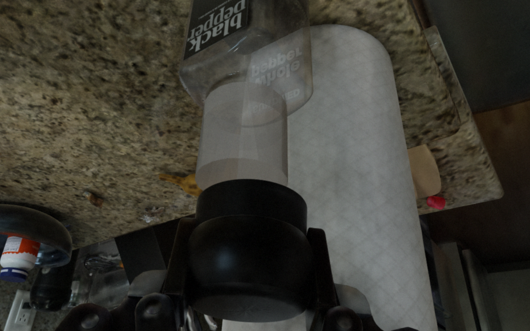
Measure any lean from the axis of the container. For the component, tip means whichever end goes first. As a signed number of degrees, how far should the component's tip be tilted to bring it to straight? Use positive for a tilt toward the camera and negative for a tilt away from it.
+4°

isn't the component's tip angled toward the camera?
no

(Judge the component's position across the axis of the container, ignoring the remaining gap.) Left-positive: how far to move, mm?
5.1 mm
